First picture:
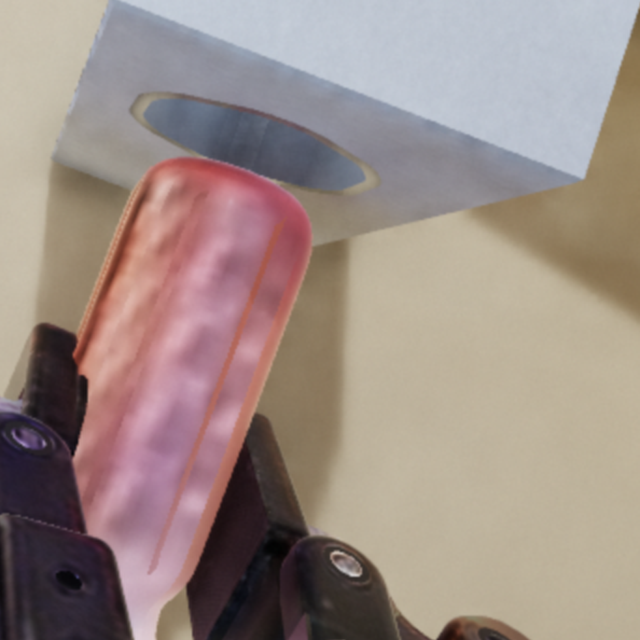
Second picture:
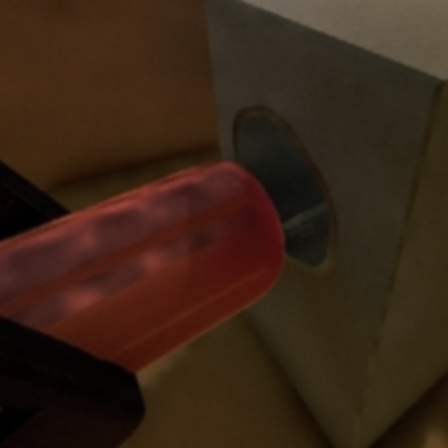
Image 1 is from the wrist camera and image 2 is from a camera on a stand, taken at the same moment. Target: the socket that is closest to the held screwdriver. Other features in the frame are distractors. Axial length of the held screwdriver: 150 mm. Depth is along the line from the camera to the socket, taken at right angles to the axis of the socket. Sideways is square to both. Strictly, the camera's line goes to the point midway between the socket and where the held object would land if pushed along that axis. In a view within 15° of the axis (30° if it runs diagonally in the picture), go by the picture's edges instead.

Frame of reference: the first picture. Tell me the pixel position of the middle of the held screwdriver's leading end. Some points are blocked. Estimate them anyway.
[238, 173]
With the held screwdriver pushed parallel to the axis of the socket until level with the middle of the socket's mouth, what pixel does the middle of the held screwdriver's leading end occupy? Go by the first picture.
[245, 152]
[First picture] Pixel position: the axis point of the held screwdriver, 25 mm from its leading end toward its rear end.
[181, 327]
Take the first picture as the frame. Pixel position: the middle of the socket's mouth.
[250, 147]
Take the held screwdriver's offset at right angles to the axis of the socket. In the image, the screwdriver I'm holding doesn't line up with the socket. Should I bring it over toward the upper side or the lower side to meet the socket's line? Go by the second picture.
upper
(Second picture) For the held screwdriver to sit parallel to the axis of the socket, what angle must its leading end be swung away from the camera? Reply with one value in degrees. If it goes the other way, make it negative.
1
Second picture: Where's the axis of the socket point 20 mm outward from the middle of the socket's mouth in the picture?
[189, 231]
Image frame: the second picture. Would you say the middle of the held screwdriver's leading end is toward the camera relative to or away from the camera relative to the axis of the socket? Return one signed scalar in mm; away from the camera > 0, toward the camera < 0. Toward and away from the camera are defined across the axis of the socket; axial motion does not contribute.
2.8
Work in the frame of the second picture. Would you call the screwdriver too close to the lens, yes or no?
No
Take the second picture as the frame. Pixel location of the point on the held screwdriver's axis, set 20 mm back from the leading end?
[175, 254]
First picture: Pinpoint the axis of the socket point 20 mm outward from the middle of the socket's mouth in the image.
[206, 273]
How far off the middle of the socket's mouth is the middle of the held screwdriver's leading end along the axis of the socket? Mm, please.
3.4 mm
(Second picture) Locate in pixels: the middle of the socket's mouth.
[276, 190]
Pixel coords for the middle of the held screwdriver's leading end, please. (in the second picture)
[264, 211]
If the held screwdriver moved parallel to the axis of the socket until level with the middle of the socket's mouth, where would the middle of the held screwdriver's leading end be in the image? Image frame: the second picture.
[277, 204]
